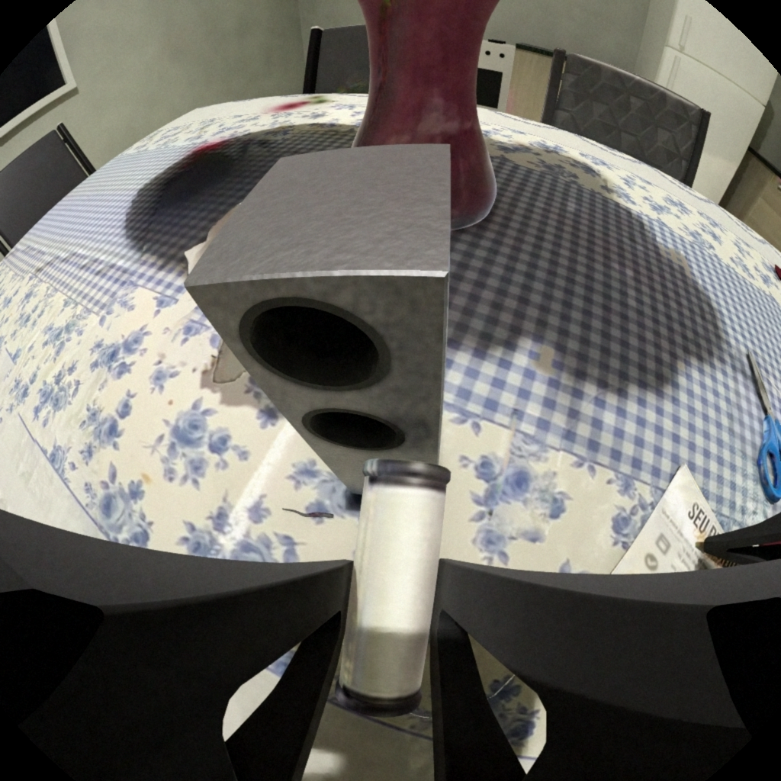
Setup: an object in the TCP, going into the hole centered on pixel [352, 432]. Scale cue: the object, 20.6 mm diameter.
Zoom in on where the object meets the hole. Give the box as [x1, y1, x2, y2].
[180, 301, 660, 781]
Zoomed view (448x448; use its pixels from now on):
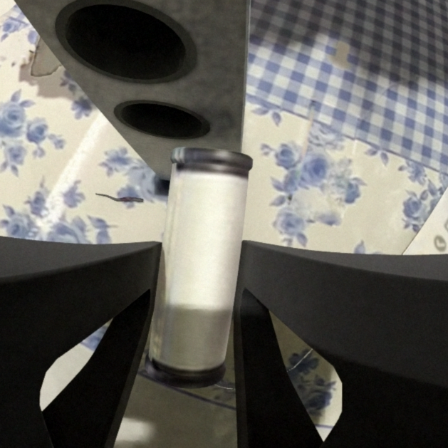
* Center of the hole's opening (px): (161, 122)
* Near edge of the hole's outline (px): (160, 104)
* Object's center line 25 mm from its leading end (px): (200, 252)
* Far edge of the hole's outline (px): (162, 135)
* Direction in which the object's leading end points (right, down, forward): [0.12, -0.93, 0.34]
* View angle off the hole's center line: 69°
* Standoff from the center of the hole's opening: 0.6 cm
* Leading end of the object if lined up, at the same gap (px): (157, 144)
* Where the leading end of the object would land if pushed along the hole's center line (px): (215, 131)
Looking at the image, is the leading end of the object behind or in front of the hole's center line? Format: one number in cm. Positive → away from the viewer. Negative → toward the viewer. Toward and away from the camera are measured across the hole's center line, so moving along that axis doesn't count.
0.1
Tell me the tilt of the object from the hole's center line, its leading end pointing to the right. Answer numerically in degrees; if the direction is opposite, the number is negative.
-2
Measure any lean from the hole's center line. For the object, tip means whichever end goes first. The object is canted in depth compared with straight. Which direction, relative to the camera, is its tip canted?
Toward the camera
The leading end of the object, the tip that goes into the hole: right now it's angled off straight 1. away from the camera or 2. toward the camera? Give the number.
2
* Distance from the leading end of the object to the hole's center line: 1.4 cm
